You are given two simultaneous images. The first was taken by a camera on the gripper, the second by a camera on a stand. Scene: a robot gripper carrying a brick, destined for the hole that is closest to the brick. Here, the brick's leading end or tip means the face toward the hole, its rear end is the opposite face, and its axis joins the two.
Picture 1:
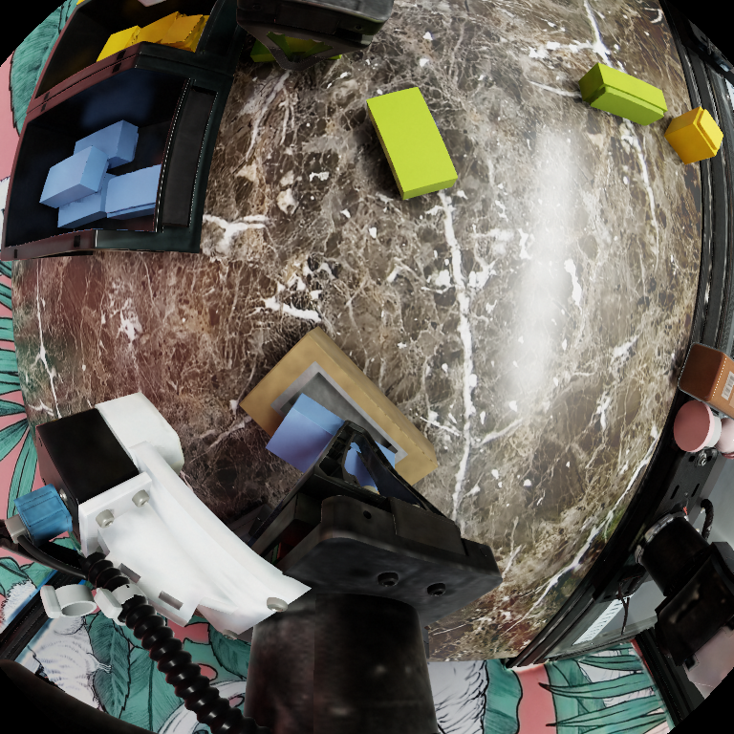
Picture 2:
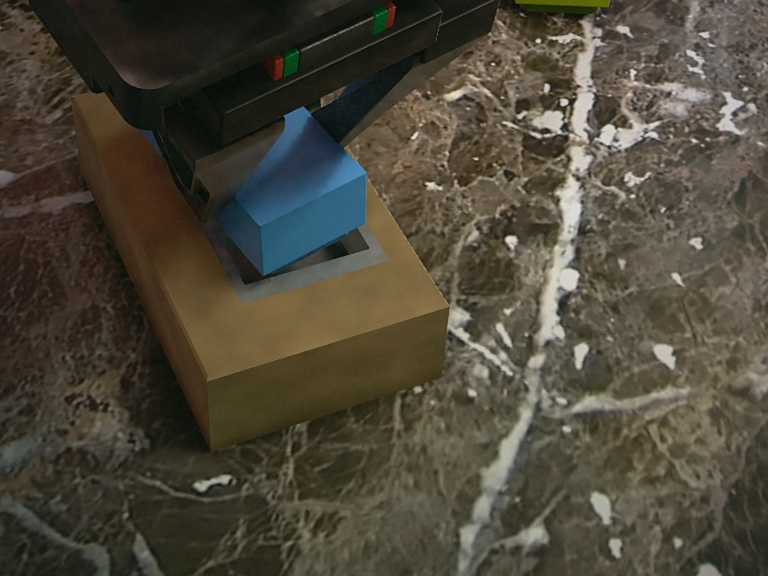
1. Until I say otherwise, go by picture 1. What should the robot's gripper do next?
Swing the brick's rear end 4° toward the viewer, pivoting on its leading end. Twist it 11° clockwise, as seen from its rear end. Shift the brick 4.4 mm toward the viewer. Then slide it straight in.
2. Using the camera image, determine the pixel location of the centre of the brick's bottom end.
[336, 438]
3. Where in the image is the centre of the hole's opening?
[338, 430]
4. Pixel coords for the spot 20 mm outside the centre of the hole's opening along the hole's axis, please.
[332, 447]
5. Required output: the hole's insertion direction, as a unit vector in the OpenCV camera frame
[0.07, -0.26, 0.96]
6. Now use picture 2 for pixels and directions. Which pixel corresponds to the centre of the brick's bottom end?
[249, 186]
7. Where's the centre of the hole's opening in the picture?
[260, 183]
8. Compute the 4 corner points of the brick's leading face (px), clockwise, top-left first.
[150, 141], [233, 103], [353, 234], [266, 279]
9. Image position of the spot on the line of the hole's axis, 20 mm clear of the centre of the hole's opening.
[259, 126]
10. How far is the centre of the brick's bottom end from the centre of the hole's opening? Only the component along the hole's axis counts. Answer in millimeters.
1.8 mm
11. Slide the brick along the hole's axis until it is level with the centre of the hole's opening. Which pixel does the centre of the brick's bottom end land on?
[249, 191]
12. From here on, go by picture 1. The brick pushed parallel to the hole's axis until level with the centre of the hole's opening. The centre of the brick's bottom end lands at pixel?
[336, 437]
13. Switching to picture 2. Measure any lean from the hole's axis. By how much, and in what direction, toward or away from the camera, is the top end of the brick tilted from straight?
4° toward the camera
